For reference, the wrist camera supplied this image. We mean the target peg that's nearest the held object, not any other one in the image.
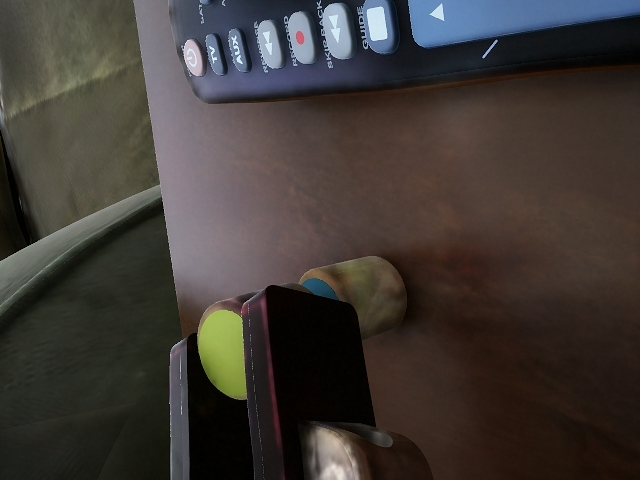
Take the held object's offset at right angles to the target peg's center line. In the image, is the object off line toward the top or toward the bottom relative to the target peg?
Toward the bottom
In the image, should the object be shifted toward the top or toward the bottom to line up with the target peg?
Toward the top
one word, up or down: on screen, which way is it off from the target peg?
down
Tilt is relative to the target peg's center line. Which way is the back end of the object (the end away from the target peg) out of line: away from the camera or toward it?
Toward it
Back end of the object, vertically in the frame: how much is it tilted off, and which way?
2°, down
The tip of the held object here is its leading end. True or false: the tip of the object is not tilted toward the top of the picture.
False
